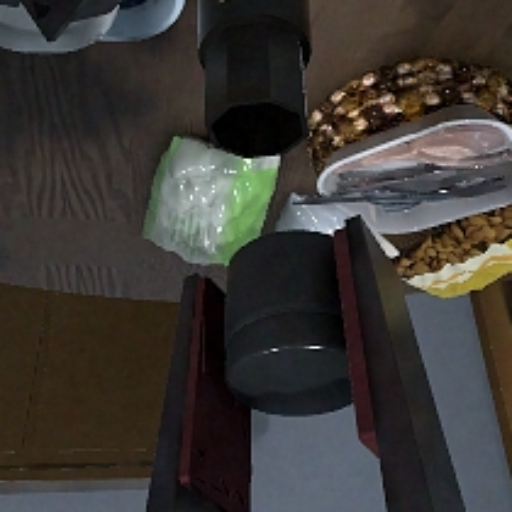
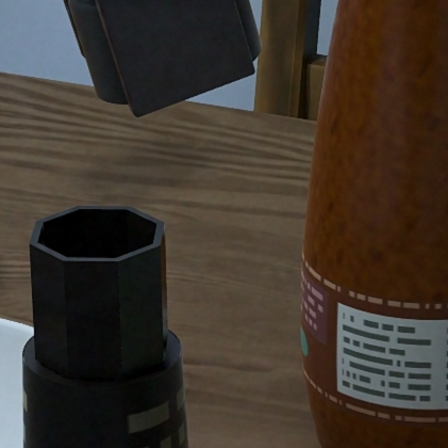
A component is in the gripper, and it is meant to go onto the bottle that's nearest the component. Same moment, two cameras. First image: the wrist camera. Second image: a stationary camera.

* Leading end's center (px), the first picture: [294, 273]
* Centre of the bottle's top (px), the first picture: [258, 130]
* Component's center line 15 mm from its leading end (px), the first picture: [297, 331]
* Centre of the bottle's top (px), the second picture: [97, 232]
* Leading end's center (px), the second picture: [178, 67]
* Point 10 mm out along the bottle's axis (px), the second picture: [96, 182]
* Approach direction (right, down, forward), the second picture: [0.01, 0.90, 0.44]
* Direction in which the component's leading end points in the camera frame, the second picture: [0.26, 0.88, 0.40]
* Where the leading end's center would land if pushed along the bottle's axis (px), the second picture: [181, 222]
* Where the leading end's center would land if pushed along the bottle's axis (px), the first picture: [286, 160]
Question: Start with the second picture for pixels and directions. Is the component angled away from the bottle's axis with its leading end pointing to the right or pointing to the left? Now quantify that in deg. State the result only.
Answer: 15° right
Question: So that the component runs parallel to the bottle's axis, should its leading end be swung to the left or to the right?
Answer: Left
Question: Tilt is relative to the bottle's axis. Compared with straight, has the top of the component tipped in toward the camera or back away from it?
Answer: It has tipped 3 degrees back away from the camera.
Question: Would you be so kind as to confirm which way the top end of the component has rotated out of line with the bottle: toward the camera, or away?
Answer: Away
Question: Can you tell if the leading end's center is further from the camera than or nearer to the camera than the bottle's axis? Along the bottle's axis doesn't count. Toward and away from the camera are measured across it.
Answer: Further
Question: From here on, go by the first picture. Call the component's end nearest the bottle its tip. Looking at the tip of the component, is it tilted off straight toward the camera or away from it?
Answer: Away
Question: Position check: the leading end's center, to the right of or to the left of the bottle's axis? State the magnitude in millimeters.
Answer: 6.8 mm right
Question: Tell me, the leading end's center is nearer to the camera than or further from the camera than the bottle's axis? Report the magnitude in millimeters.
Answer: 14.4 mm further
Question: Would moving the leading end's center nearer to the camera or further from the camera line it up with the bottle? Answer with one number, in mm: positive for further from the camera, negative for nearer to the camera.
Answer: -14.4
